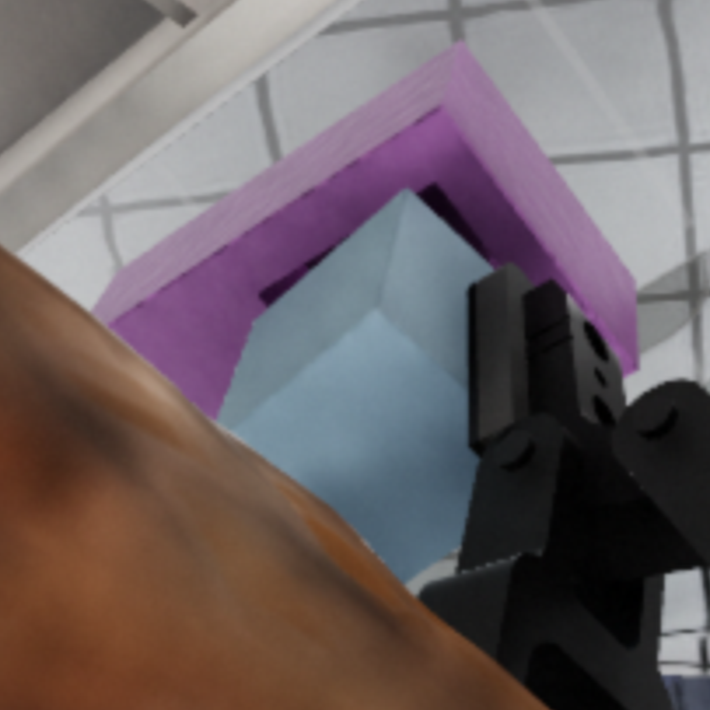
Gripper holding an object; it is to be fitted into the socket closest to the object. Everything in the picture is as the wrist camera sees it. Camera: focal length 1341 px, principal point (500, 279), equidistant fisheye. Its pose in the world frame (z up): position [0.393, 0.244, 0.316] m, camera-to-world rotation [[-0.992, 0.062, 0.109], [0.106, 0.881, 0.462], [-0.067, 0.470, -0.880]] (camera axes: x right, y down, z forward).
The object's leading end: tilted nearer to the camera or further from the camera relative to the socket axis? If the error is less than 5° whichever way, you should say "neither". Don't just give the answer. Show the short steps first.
Leading end at (408, 328)
30 mm back along its center line: (385, 443)
If it were straight, that would be at (380, 437)
The difference has a component of 4.3 px further from the camera
At about 5.88 px/mm, that's 4.3 / 5.88 = 0.7 mm
Its back end leans asin(0.7 / 30) = 1° that way, so its leading end points nearer to the camera
=> neither
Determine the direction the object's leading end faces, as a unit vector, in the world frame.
[0.02, -0.03, -1.00]
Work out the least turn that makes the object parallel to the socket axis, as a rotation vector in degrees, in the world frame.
[2, 1, 0]
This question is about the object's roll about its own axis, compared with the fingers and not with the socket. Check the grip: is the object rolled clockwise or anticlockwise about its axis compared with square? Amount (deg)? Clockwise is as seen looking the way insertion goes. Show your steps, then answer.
Across its leading end, its midline runs from (326, 255) to (486, 397)
Square in the fingers, that would run from (340, 245) to (472, 406)
So it's rolled about 9° anticlockwise
=> anticlockwise, 9°
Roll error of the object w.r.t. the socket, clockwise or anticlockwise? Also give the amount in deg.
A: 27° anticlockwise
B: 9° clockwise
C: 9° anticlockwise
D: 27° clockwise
C
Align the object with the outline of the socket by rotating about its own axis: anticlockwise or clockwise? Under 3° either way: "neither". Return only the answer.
clockwise
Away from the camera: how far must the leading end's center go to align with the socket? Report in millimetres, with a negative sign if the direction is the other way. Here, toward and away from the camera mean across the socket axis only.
4.1
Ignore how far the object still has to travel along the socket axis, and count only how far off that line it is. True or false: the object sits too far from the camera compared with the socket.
False
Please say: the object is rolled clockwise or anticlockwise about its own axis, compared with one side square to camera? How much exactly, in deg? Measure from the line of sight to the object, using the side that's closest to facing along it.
clockwise, 35°
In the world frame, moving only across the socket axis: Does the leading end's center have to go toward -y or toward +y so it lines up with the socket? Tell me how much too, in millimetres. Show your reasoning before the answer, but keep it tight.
Move to the right ≈ 0.2 mm, along [-0.94, 0.34, 0.00]
Move further from the camera ≈ 4.1 mm, along [0.34, 0.94, 0.00]
y: 0.2 × 0.34 + 4.1 × 0.94 = 3.9 mm
=> +y, 3.9 mm
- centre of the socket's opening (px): (410, 323)
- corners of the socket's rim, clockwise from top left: (256, 294), (435, 181), (566, 353), (389, 450)
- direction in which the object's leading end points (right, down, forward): [0.05, -0.50, 0.87]
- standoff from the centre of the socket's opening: 8.3 mm
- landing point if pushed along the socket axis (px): (414, 302)
